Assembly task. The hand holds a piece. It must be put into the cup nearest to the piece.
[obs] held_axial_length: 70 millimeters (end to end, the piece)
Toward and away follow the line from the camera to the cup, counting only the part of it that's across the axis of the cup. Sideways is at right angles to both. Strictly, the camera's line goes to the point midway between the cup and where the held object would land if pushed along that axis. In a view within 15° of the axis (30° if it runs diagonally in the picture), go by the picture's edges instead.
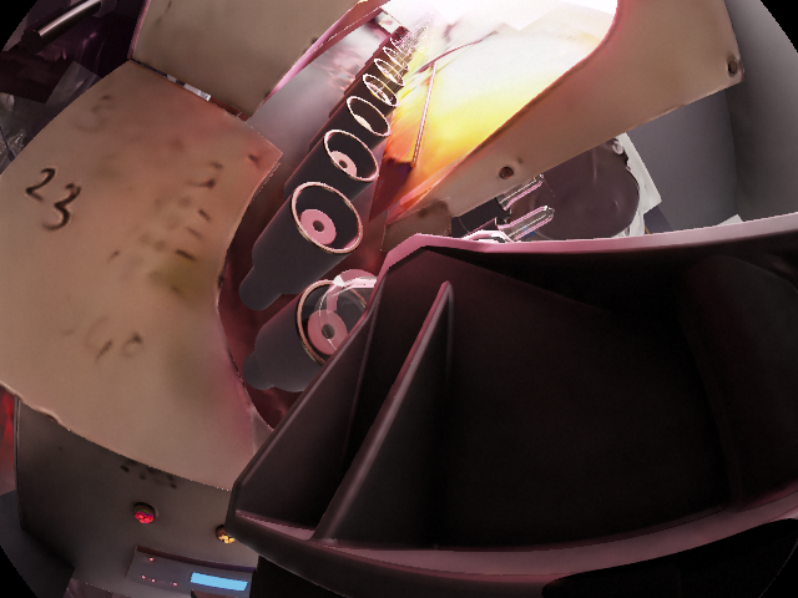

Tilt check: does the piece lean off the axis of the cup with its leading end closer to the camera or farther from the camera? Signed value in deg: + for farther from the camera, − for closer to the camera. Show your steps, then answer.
If it were straight, the piece would be seen about 40° from end-on
It's seen about 39° from end-on
Its tail end leans 40 - 39 = 1° closer to the camera, so its leading end points farther from the camera
Answer: 1

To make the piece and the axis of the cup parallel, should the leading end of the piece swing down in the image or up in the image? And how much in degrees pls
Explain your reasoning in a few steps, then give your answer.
Leading end at (342,323)
10 mm back along its center line: (359,316)
If it were straight, that would be at (359,314)
The difference has a component of 2.1 px down in the image
At about 2.95 px/mm, that's 2.1 / 2.95 = 0.7 mm
Its tail end leans asin(0.7 / 10) = 4° that way, so its leading end points up in the image
Answer: 4° down

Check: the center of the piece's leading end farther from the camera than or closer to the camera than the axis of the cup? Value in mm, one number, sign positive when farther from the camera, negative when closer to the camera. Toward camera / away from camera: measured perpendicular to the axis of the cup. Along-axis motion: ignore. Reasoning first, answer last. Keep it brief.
Leading end at (342,323), cup at (340,324)
Gap along the axis ≈ 7.7 mm
Pushed straight in, it lands at (331,330)
Its miss has a component of 10.5 px closer to the camera
Scale that way ≈ 2.02 px/mm
Offset = 10.5 / 2.02 = 5.2 mm
Answer: -5.2

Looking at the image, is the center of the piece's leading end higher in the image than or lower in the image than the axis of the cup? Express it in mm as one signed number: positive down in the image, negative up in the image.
0.0
